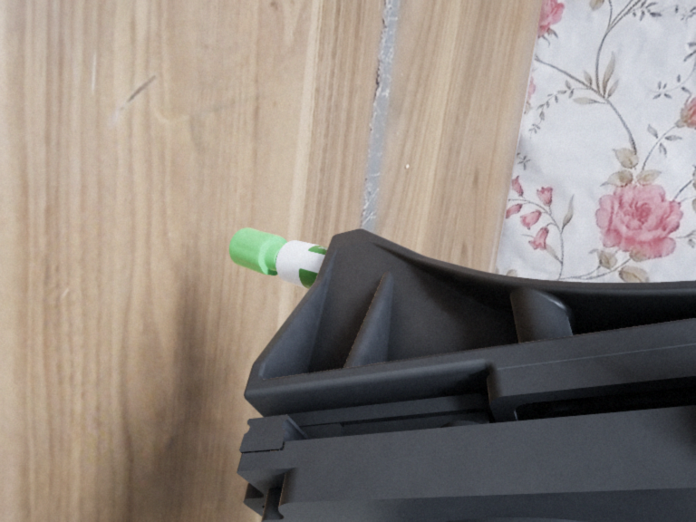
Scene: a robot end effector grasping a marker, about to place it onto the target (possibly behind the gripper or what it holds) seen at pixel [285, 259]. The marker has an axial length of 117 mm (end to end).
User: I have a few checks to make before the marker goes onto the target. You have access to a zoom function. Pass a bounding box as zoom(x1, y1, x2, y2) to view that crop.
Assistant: zoom(270, 200, 370, 300)
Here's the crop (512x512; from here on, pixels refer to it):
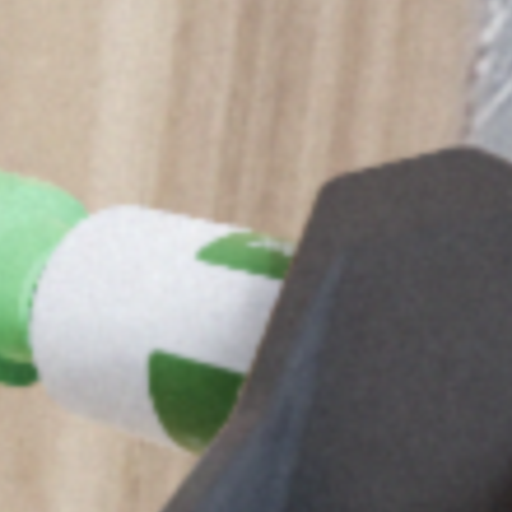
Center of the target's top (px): [78, 303]
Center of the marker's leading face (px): [112, 313]
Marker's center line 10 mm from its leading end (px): [199, 336]
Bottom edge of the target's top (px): [57, 369]
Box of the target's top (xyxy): [22, 234, 131, 370]
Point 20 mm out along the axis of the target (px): [253, 357]
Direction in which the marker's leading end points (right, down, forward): [-0.73, -0.17, 0.66]
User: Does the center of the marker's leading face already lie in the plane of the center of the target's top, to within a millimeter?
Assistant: Yes
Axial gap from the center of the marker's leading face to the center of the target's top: 1 mm
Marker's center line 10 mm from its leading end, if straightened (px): [197, 339]
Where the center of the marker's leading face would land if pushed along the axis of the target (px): [107, 312]
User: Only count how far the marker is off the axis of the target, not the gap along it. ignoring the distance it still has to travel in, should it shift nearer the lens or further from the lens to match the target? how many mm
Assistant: nearer the lens, 3 mm
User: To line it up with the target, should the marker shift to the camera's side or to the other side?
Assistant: the camera's side
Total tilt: 1 degree
